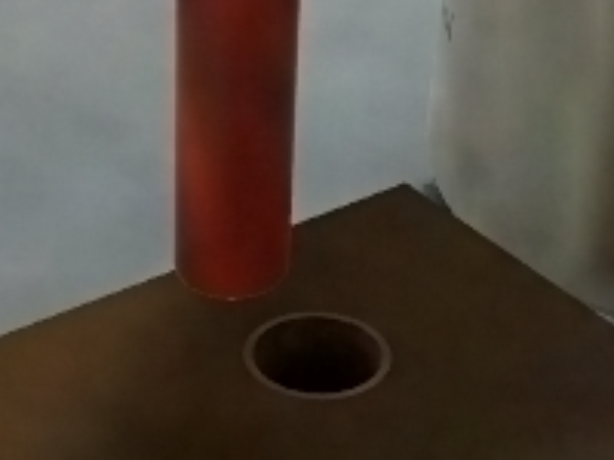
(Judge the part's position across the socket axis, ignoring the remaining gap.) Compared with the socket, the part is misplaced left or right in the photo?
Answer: Left

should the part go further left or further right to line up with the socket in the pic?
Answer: further right

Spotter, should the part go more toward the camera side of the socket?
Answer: No

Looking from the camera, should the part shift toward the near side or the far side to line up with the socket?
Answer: Far side

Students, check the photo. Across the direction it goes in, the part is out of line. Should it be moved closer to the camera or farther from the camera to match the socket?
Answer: Farther
